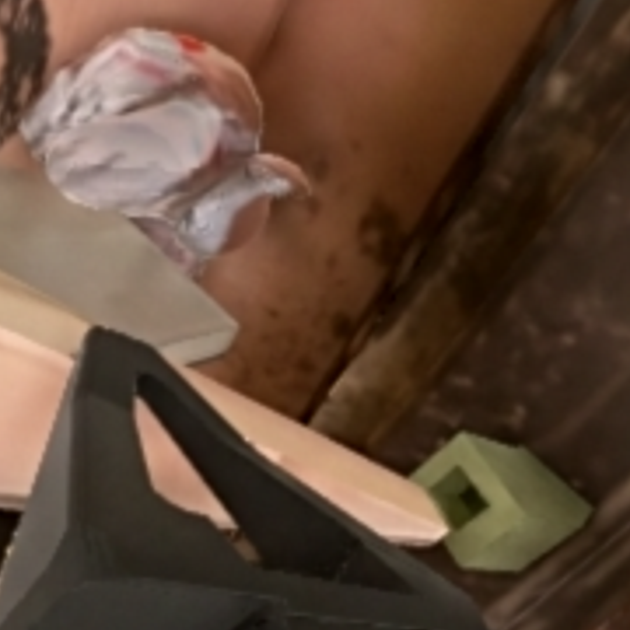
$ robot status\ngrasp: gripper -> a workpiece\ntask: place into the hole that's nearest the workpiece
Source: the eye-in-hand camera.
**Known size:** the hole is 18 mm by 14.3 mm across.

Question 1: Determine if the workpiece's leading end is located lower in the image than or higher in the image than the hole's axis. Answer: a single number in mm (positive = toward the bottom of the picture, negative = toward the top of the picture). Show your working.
Leading end at [425, 516], hole at [457, 497]
Gap along the axis ≈ 17.2 mm
Pushed straight in, it lands at [453, 520]
Its miss has a component of 23.3 px toward the bottom of the picture
Scale that way ≈ 2.98 px/mm
Offset = 23.3 / 2.98 = 7.8 mm
Final answer: 7.8
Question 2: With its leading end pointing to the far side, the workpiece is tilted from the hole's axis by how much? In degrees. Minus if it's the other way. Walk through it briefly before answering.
If it were straight, the workpiece would be seen about 31° from end-on
It's seen about 34° from end-on
Its rear end leans 34 - 31 = 3° to the far side, so its leading end points to the near side
Final answer: -3
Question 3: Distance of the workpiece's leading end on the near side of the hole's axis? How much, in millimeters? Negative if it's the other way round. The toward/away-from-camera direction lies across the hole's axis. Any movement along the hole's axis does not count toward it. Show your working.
Leading end at [425, 516], hole at [457, 497]
Gap along the axis ≈ 17.2 mm
Pushed straight in, it lands at [453, 520]
Its miss has a component of 1.2 px to the far side
Scale that way ≈ 2.81 px/mm
Offset = 1.2 / 2.81 = 0.4 mm
Final answer: -0.4
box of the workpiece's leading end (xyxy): [403, 487, 449, 546]
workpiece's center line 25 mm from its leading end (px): [377, 503]
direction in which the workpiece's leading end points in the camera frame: [0.78, 0.24, 0.58]
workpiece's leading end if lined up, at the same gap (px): [430, 492]
